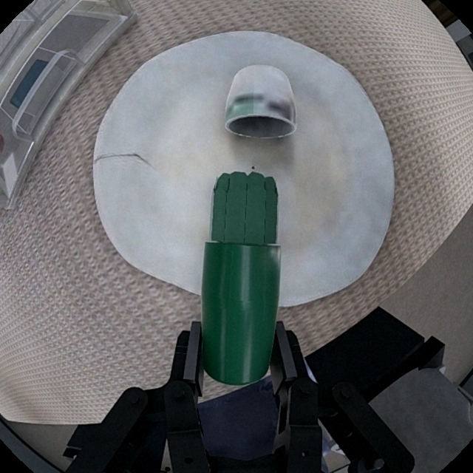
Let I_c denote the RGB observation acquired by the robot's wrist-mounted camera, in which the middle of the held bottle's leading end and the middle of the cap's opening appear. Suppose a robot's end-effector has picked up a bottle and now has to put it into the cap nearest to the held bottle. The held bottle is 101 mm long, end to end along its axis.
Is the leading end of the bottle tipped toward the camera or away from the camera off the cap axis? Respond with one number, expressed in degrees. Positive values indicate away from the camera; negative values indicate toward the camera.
10

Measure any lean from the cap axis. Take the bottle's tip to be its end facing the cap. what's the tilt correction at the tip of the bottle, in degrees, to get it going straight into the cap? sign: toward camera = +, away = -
+10°

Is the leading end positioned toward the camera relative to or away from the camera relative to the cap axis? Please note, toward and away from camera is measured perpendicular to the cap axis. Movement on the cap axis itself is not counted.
toward

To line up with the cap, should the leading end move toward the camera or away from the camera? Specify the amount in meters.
0.0069 m away

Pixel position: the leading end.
(246, 179)

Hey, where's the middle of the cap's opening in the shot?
(260, 128)

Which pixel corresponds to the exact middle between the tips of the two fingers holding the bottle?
(237, 339)

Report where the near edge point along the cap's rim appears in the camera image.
(261, 116)

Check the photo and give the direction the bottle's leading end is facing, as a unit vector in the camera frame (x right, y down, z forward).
[0.05, -1.00, 0.00]

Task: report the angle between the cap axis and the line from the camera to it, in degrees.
70

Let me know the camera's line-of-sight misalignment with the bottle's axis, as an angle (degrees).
75

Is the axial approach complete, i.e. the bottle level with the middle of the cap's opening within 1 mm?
no

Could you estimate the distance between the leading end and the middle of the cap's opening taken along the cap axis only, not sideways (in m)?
0.0298

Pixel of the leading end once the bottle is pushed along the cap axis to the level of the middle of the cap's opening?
(248, 123)

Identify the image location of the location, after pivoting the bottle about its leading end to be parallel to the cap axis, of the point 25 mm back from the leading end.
(244, 229)
